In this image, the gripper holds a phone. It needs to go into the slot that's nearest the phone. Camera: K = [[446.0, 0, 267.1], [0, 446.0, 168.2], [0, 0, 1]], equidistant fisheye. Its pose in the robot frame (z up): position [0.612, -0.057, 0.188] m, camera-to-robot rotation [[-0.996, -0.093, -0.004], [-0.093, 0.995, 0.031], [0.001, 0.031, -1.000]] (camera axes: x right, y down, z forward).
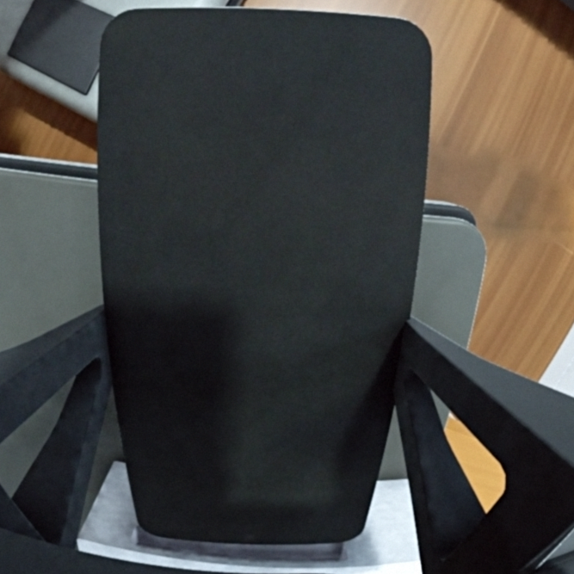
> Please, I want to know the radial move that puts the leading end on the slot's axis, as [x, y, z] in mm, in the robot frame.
[3.2, 0.0, 0.3]
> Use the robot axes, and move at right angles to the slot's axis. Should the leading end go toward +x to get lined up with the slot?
Yes
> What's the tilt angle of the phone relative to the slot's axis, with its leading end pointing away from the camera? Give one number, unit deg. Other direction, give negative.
5.2
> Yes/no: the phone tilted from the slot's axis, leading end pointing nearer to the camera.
No
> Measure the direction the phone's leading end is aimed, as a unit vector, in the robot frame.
[-0.06, 0.99, -0.09]
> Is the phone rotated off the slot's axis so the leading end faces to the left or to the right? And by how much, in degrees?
Right, 3.0 deg
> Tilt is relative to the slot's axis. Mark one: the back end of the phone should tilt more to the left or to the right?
right
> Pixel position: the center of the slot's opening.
[239, 549]
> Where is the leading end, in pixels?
[250, 536]
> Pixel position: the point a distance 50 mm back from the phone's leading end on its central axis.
[253, 437]
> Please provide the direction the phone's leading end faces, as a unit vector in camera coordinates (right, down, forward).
[-0.04, 0.99, 0.12]
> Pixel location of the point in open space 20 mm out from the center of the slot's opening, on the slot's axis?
[243, 514]
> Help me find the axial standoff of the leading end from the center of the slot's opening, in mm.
8 mm
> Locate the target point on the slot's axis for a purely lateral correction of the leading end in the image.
[240, 536]
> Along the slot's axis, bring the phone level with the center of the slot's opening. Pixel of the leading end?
[248, 549]
